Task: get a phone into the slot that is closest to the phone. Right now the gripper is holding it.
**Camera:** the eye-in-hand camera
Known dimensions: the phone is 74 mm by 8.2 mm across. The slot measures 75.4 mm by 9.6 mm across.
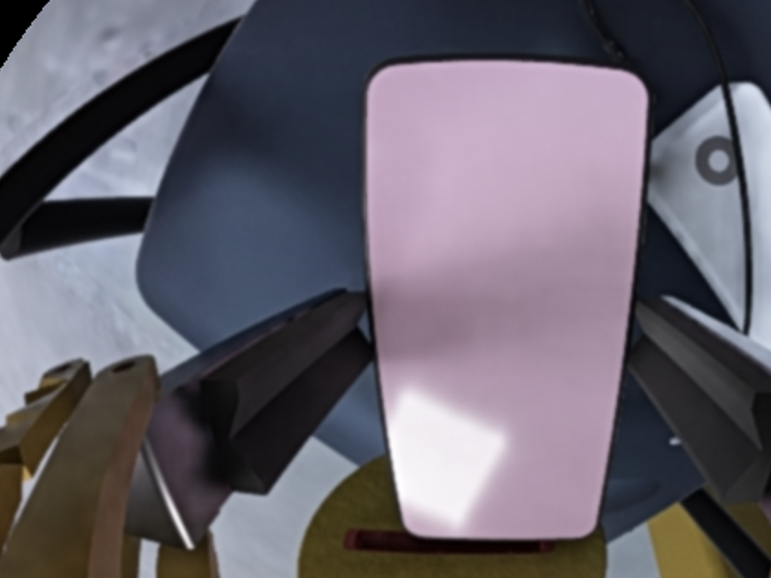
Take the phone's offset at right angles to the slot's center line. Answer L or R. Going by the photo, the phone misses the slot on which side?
R

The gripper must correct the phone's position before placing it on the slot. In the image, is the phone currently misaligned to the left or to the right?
To the right

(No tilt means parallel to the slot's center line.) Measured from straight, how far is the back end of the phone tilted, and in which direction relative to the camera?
8°, away from the camera

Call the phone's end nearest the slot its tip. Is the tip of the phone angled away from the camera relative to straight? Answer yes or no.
no

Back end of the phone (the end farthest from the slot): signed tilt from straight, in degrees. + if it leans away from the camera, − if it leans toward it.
8°

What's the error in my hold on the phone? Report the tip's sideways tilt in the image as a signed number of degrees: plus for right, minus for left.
-5°

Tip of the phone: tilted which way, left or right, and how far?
5° to the left
